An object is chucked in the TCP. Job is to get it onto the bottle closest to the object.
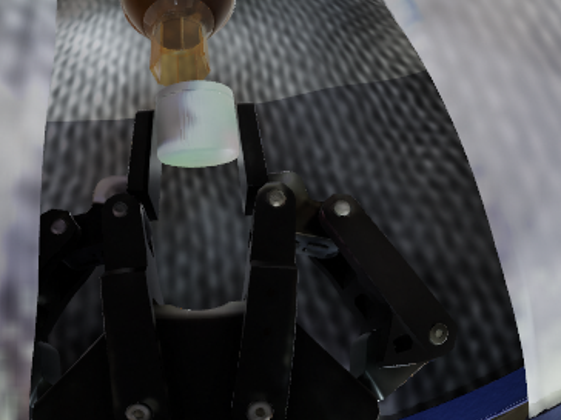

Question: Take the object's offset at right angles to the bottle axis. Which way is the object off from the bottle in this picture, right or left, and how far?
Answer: Right, 5.4 mm

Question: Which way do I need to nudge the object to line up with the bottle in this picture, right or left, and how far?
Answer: Left, 5.4 mm

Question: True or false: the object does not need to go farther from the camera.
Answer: False

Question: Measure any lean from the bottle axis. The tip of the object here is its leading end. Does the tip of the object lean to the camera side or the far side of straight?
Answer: It leans to the camera side, by 18°.

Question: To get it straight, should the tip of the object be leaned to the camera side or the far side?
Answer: Lean it 18° to the far side.

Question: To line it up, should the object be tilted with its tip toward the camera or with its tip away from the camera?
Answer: Tilt it 18° with its tip away from the camera.
